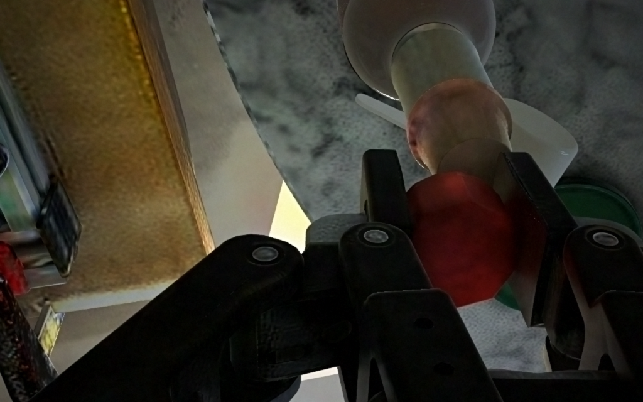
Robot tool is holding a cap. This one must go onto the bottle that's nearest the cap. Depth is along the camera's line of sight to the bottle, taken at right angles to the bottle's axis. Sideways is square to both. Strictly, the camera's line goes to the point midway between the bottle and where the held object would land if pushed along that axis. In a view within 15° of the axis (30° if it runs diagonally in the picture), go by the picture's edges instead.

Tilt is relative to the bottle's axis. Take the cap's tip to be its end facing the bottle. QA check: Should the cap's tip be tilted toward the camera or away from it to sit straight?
The tip should be tilted 6.9° toward the camera.
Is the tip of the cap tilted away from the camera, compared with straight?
Yes
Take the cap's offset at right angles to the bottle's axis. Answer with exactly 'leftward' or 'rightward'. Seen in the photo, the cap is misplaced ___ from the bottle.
leftward
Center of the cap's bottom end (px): (447, 223)
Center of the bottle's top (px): (475, 171)
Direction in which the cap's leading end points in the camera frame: [-0.01, -0.46, 0.89]
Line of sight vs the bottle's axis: 34.4 deg
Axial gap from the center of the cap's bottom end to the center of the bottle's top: 15 mm
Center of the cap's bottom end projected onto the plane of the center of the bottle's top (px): (435, 185)
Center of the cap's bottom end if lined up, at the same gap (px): (490, 208)
